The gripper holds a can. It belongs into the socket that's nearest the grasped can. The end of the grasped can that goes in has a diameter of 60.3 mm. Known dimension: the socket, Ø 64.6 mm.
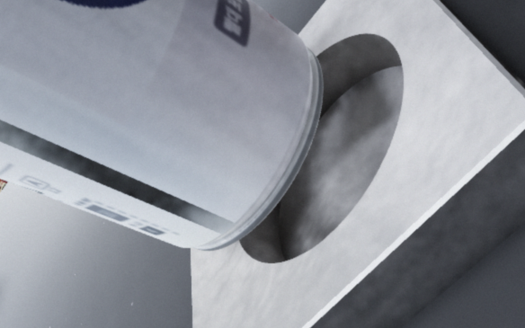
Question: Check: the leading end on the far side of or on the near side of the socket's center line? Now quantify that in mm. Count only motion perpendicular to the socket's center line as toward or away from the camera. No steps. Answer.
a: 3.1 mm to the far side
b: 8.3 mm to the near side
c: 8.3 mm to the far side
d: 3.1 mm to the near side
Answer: c
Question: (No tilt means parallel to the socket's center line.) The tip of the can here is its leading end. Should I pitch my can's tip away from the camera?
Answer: No.
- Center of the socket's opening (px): (308, 143)
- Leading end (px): (245, 144)
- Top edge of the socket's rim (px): (371, 33)
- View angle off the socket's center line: 62°
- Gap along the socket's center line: 11.4 mm
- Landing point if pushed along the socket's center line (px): (280, 163)
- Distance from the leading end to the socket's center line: 11.7 mm
